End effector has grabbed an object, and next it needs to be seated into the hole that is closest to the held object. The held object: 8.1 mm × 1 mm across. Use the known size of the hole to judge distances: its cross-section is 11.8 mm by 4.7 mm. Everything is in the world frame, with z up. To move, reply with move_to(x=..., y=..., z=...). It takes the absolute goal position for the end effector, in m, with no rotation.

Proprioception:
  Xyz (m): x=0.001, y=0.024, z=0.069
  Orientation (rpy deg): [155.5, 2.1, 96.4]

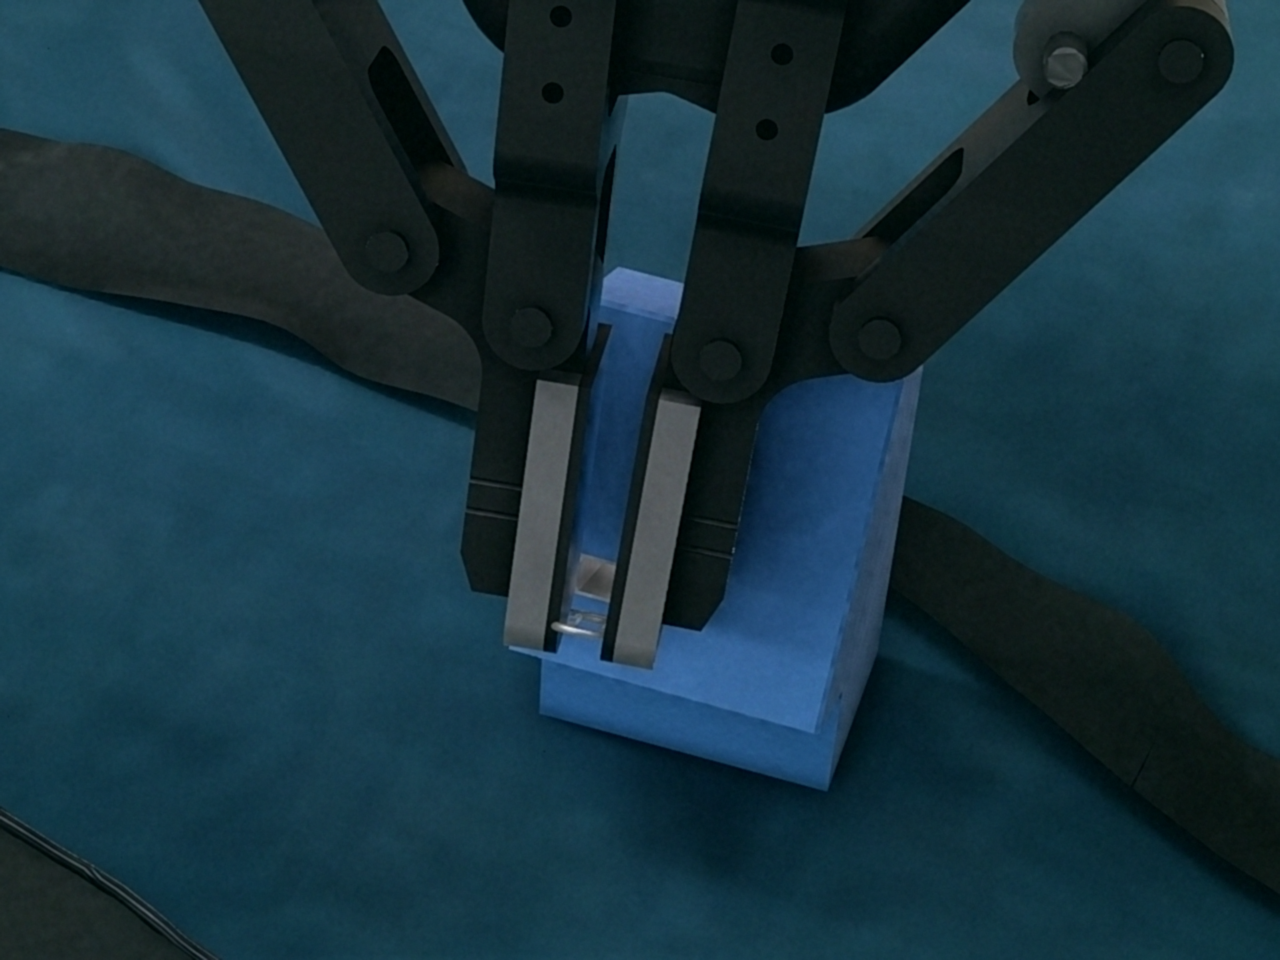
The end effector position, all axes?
x=0.001, y=0.024, z=0.069

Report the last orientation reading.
[155.5, 2.1, 96.4]
